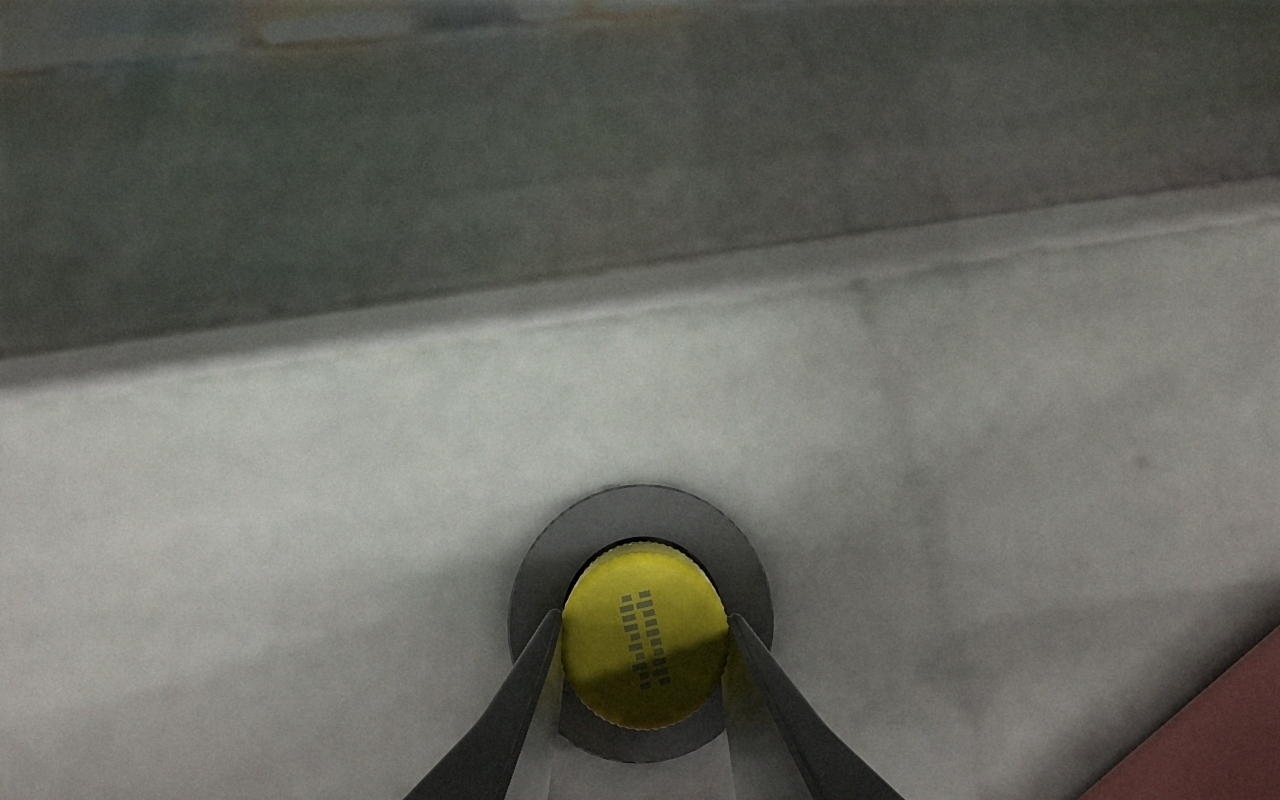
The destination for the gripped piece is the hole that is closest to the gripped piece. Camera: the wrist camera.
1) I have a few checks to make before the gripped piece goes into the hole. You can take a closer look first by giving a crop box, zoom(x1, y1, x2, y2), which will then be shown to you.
zoom(440, 440, 800, 800)
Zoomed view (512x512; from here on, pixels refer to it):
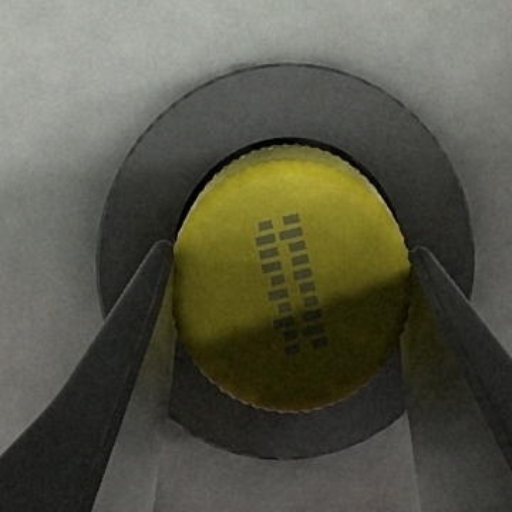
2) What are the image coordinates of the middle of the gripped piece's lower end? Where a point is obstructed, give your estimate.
(289, 253)
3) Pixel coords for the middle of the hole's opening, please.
(289, 255)
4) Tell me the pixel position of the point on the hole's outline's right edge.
(403, 253)
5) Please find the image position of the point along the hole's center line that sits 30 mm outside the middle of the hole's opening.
(312, 307)
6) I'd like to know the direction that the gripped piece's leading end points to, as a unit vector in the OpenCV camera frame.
[0.00, 0.14, 0.99]
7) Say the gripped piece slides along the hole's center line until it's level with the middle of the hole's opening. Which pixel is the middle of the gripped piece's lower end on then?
(288, 251)
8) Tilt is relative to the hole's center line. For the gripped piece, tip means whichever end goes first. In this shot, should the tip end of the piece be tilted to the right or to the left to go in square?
It should be tilted to the left.
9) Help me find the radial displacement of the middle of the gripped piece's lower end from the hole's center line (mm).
0.6 mm
